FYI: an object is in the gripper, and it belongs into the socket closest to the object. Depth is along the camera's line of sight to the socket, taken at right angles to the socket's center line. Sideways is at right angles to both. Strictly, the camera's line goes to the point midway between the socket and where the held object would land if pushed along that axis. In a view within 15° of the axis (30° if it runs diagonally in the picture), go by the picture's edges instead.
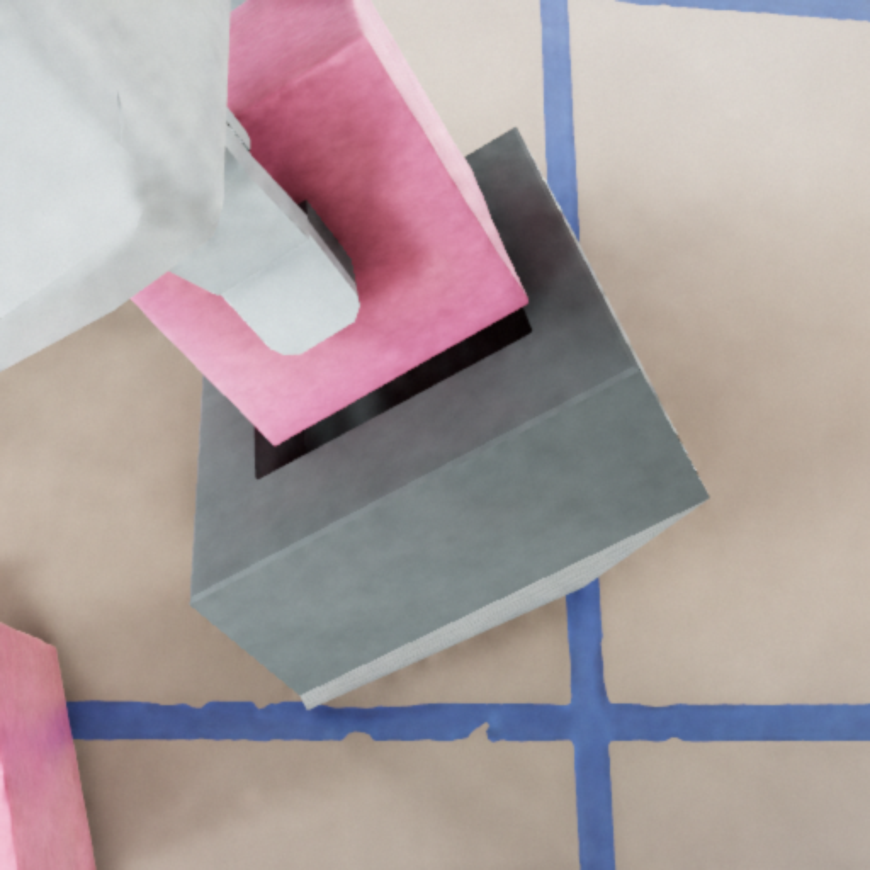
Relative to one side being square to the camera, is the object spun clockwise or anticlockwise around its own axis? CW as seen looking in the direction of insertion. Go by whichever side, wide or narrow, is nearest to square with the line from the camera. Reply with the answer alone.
Clockwise
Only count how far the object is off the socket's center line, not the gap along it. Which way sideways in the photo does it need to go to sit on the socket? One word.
left
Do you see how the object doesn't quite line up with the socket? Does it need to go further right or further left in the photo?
It needs to go further left.
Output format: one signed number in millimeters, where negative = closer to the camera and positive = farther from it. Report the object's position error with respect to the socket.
2
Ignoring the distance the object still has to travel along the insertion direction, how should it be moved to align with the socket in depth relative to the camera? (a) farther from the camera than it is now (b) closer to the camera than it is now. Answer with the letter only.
b
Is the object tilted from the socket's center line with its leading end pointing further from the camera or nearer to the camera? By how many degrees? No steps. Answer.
0°
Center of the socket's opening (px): [373, 321]
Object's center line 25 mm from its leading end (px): [315, 213]
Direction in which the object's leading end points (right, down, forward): [0.50, 0.61, 0.61]
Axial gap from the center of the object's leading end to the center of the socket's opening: 2 mm
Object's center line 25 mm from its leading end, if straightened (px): [317, 211]
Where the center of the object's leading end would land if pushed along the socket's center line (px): [385, 305]
